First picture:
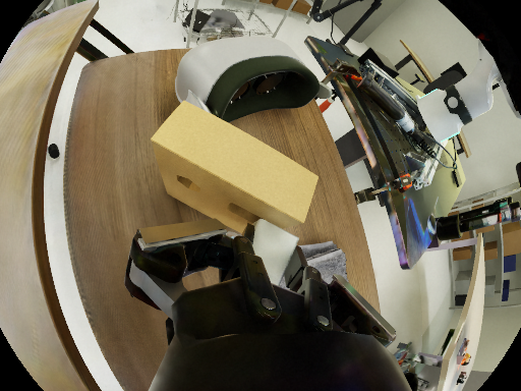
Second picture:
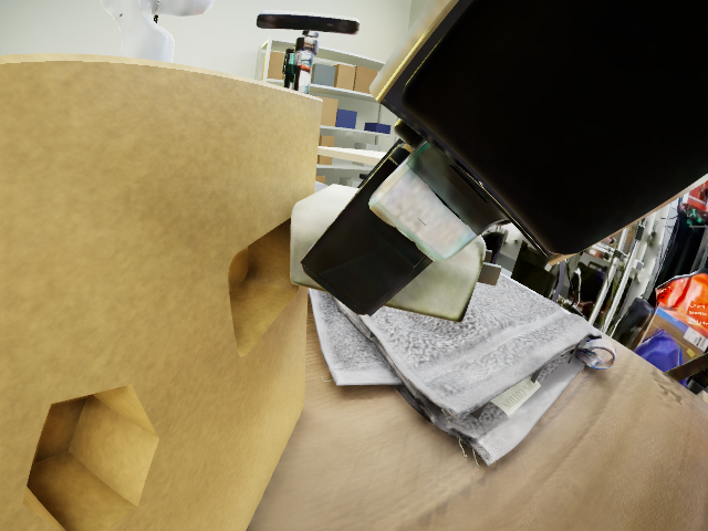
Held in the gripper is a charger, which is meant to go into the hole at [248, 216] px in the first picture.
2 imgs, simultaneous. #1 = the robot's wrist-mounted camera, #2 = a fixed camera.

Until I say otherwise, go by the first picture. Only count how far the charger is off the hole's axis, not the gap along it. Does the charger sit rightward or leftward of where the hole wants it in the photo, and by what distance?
Rightward, 25.7 mm

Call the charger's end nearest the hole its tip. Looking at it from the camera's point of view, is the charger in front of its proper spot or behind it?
behind

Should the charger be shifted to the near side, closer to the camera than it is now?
Yes
